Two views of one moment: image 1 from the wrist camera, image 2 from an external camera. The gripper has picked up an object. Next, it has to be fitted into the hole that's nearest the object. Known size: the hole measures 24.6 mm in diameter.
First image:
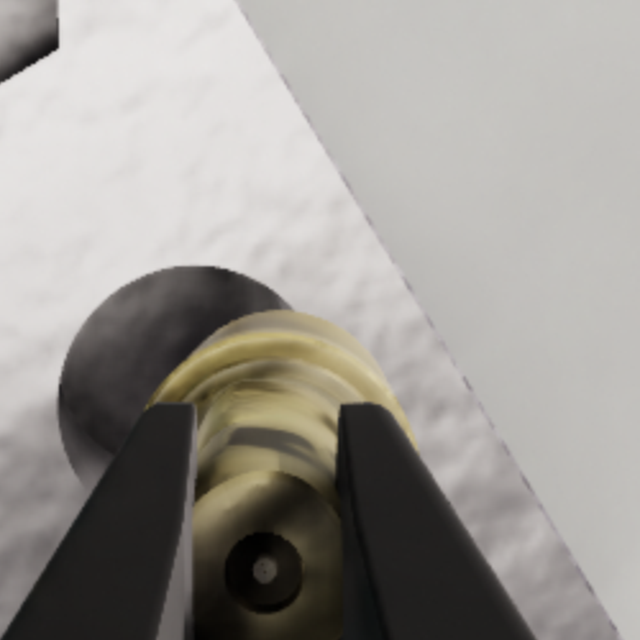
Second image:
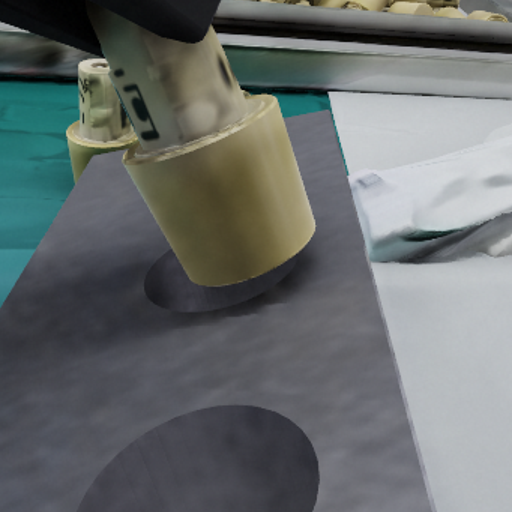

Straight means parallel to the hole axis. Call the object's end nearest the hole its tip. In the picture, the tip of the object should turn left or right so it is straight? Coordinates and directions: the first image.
left

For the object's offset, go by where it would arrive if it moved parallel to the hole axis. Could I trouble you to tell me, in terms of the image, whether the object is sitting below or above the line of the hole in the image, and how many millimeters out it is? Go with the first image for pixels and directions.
Below, 1.2 mm

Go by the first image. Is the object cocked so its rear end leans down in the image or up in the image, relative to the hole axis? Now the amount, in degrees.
0°
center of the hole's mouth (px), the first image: (194, 403)
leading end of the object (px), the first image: (283, 424)
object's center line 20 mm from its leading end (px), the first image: (274, 485)
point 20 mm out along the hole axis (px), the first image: (217, 458)
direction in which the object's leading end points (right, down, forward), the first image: [0.05, 0.03, 1.00]
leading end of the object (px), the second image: (252, 248)
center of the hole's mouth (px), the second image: (222, 263)
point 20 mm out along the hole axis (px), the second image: (188, 144)
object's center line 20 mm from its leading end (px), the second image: (197, 122)
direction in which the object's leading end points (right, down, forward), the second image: [0.32, 0.88, 0.34]
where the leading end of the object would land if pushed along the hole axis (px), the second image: (259, 272)
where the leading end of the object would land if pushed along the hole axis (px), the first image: (277, 414)
